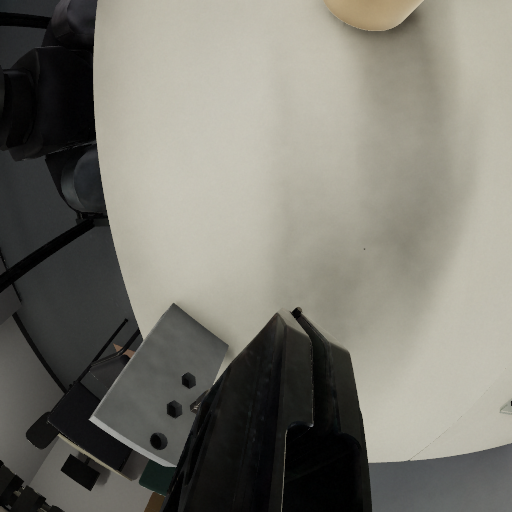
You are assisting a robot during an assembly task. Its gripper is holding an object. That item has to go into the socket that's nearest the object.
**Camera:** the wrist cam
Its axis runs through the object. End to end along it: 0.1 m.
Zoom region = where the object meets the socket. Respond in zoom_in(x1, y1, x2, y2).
zoom_in(140, 350, 240, 450)
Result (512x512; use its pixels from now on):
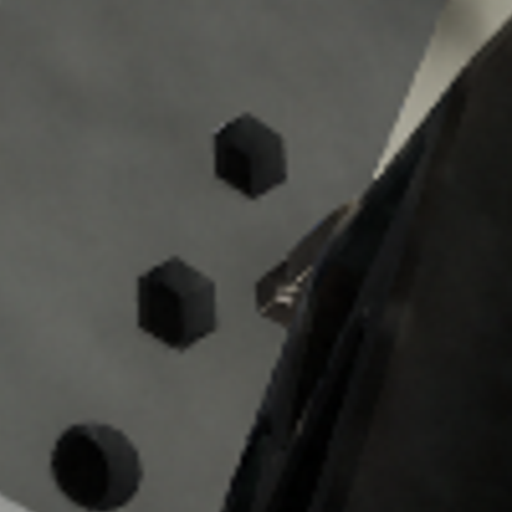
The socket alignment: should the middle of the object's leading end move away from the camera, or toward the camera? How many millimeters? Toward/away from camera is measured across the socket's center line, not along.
away, 2.5 mm
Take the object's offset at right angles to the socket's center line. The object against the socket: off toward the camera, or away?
toward the camera
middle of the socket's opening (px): x=177, y=303
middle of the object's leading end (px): x=279, y=301
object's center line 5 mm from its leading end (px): x=294, y=288
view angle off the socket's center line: 26.3°
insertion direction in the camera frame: [-0.63, 0.60, 0.49]
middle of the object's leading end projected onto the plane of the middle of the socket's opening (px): x=174, y=338
